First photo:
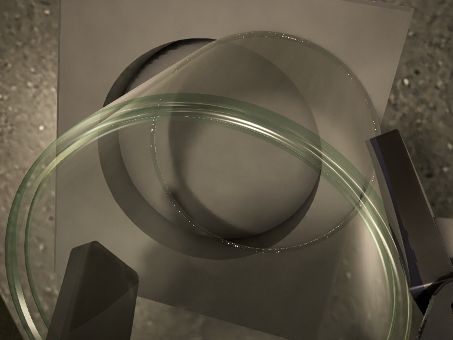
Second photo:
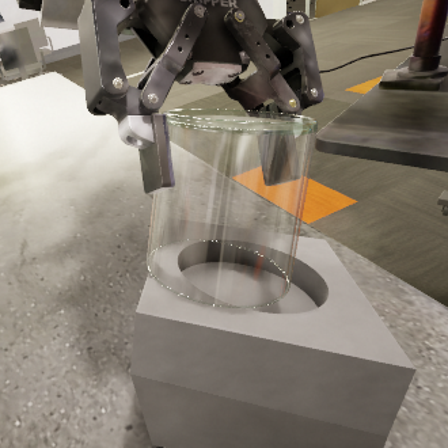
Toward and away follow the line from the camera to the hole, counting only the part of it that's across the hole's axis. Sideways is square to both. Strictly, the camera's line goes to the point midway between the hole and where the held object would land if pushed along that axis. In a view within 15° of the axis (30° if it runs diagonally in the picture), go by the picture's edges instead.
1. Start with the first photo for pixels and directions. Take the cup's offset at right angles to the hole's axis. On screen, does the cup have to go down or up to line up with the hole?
Down

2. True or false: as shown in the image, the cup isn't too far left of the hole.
True
